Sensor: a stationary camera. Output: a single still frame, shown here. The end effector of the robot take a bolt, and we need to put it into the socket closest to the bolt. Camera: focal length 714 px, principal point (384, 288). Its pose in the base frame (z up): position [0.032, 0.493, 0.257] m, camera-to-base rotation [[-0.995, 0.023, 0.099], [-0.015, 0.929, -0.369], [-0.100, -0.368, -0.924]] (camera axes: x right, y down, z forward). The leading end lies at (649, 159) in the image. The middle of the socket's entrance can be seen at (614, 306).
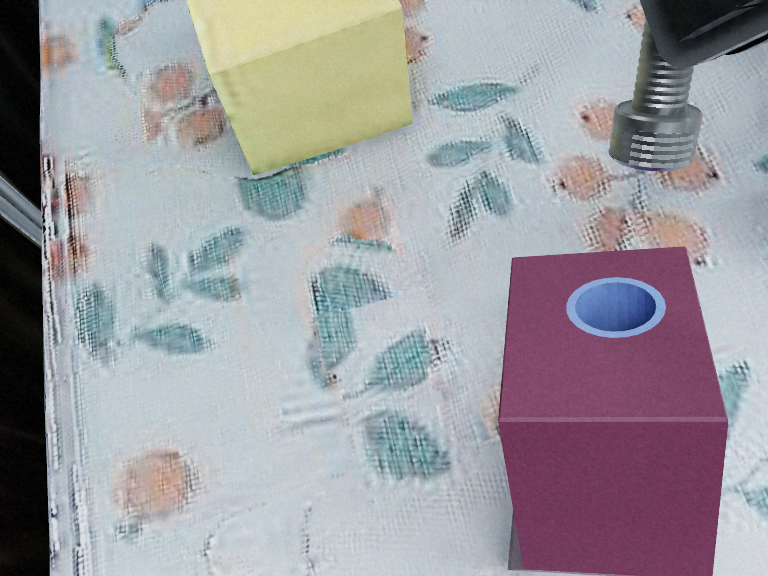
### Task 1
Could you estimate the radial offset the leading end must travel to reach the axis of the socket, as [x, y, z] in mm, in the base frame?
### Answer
[7.3, 0.4, -0.9]
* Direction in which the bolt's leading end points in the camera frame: [0.02, 0.88, 0.48]
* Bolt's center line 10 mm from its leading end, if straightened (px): (650, 111)
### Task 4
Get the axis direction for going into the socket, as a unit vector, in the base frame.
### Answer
[-0.13, 0.51, -0.85]
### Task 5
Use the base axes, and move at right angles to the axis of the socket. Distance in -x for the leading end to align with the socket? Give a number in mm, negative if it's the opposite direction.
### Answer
-7
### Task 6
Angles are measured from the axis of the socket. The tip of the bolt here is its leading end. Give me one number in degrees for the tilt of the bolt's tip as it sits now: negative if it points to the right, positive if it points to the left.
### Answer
+9°
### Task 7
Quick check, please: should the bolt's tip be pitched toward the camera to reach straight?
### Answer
No
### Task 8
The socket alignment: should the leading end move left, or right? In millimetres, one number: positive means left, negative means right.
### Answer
7
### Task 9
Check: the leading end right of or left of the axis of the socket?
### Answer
Right
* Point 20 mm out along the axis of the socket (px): (612, 232)
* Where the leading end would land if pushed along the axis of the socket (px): (649, 302)
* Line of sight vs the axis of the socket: 51 deg
